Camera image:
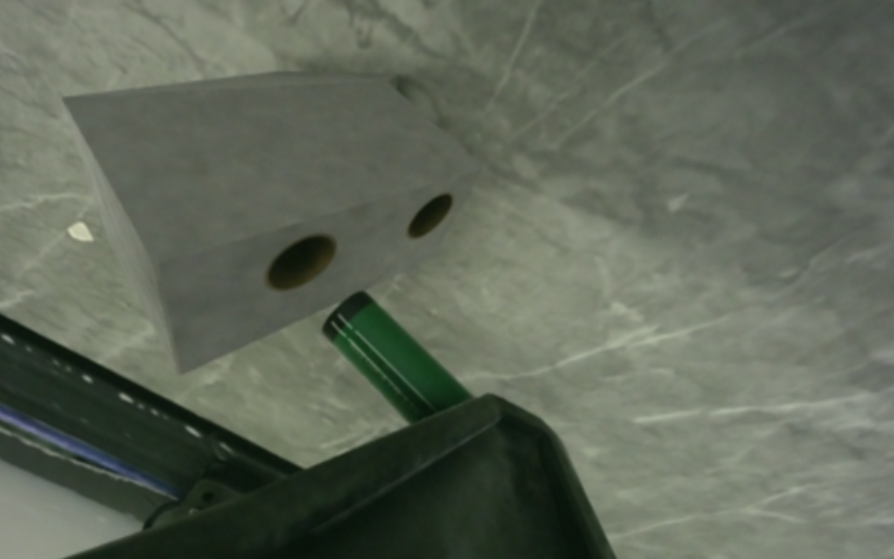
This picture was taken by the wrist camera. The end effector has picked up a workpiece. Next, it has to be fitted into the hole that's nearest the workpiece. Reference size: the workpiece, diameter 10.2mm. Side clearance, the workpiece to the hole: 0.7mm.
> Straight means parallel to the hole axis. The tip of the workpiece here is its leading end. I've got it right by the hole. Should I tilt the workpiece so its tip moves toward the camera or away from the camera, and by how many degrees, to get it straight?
Tip away from the camera, 6°
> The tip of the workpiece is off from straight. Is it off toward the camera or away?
toward
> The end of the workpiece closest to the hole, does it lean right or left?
It leans left.
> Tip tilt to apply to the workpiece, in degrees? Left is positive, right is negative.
-8°
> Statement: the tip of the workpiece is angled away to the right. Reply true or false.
false
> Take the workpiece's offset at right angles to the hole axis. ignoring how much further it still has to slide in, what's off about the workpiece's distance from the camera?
it's too far
